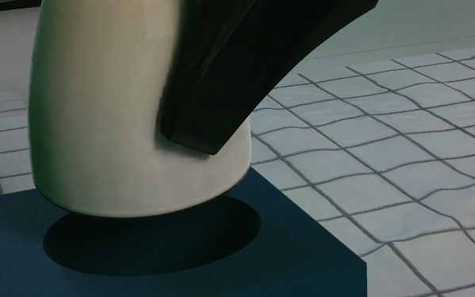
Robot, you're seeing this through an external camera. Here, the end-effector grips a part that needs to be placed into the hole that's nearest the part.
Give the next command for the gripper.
Tilt the part's top 11° farther from the camera, pivoting on its leading end. Shift the part 1 mm right and 3 mm closer to the camera. Then slide it straight in.
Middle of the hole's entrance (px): (153, 228)
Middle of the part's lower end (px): (142, 162)
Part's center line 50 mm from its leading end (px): (131, 29)
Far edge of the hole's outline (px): (148, 190)
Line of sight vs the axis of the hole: 67°
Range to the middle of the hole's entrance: 36.0 cm
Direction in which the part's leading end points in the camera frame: [0.00, 0.84, 0.54]
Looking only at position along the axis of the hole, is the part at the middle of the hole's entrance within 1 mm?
No
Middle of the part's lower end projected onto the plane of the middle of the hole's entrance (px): (149, 225)
